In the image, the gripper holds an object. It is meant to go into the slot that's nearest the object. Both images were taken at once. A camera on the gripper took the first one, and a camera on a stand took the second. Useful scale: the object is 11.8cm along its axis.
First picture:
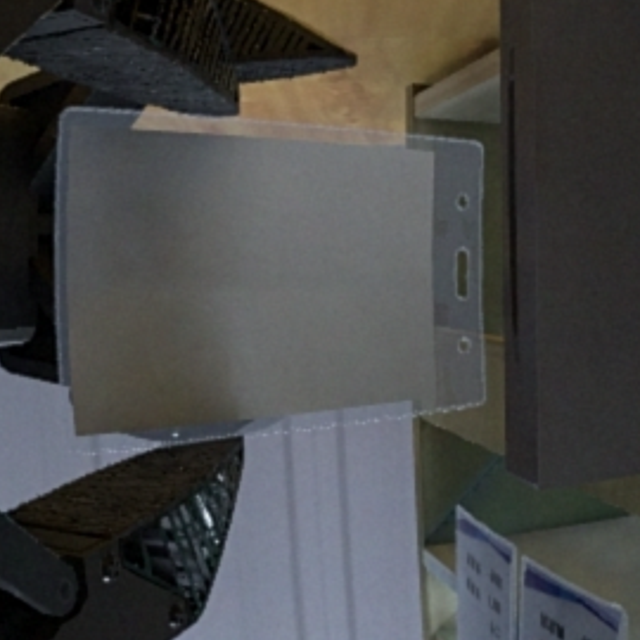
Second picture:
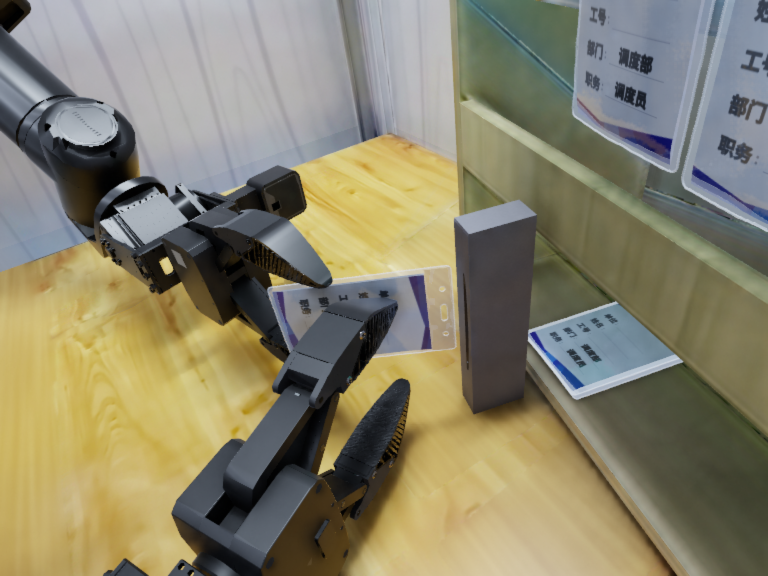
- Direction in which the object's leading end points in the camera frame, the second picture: [0.99, -0.12, -0.07]
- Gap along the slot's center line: 8.8 mm
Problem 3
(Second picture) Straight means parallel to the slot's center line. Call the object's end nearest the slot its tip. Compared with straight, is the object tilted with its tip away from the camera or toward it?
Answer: It's tilted with its tip toward the camera.
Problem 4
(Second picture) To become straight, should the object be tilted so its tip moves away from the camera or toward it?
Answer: It should be tilted so its tip moves away from the camera.
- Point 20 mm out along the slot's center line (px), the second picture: (439, 335)
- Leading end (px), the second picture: (454, 310)
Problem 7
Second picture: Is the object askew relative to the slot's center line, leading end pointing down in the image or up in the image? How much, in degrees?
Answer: Down, 11°
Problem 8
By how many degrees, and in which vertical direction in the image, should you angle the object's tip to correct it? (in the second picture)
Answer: 11° up
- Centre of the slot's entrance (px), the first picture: (512, 203)
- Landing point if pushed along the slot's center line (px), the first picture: (511, 273)
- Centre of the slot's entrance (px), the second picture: (466, 327)
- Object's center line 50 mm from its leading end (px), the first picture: (327, 276)
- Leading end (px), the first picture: (483, 273)
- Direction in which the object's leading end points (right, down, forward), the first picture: [0.75, -0.02, 0.66]
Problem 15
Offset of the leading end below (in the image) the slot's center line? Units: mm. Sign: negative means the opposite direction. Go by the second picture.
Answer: -13.1
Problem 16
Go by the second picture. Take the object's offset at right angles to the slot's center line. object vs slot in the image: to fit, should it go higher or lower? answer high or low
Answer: low
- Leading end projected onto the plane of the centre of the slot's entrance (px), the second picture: (466, 306)
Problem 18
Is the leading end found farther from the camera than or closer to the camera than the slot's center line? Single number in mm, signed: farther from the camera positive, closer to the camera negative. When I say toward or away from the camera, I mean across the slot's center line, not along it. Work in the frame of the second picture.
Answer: -15.0
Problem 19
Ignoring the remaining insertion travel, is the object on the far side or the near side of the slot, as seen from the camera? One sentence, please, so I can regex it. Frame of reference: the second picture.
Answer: It is on the near side.
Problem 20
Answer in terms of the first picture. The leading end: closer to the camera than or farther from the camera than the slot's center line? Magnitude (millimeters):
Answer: Farther, 0.6 mm
